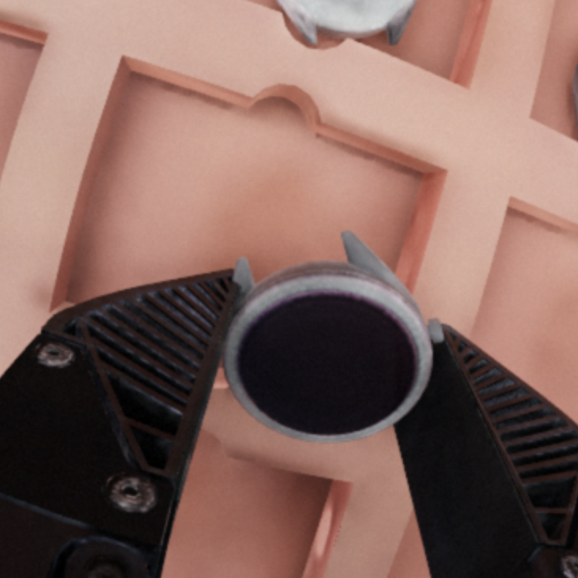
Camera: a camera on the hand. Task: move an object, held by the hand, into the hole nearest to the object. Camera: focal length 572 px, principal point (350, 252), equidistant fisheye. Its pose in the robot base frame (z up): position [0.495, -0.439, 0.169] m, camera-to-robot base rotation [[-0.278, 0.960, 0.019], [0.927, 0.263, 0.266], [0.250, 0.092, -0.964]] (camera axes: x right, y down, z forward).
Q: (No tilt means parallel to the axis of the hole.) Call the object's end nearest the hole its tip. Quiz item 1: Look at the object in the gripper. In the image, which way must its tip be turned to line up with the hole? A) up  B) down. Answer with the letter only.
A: B

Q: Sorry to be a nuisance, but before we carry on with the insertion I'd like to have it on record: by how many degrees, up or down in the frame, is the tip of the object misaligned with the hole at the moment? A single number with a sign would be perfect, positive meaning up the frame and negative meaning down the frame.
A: +19°

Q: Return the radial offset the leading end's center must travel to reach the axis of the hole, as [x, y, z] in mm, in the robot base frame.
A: [-16.2, -19.8, 0.0]

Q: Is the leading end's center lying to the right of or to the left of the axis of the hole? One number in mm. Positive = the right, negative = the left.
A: 14

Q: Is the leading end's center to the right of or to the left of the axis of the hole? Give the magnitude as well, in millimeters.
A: Right, 14 mm

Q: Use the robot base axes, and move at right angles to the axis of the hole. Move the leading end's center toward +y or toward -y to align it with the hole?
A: -y

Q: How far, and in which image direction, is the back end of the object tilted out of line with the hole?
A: 12° to the left

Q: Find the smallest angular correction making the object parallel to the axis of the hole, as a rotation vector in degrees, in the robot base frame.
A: [-6, -22, 0]

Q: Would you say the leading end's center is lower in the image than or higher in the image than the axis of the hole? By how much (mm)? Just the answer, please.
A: Lower, 21 mm

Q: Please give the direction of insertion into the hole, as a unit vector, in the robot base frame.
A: [0.00, 0.00, -1.00]

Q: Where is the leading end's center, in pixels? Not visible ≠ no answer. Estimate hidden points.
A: (327, 342)

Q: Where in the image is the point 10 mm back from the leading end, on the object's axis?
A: (327, 370)

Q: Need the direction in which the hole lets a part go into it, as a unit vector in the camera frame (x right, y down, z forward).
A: [-0.25, -0.09, 0.96]

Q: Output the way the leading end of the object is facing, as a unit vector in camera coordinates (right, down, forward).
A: [-0.03, -0.42, 0.91]

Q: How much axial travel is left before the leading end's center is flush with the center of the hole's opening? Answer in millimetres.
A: Can't tell exactly when looking along the axis: probably 6 to 20 mm. A look from the side would help.

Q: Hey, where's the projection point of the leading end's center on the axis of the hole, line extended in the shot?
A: (257, 243)

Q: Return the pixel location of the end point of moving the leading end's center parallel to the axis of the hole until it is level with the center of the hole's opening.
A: (315, 328)

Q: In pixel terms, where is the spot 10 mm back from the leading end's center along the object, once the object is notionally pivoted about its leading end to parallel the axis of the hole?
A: (338, 354)
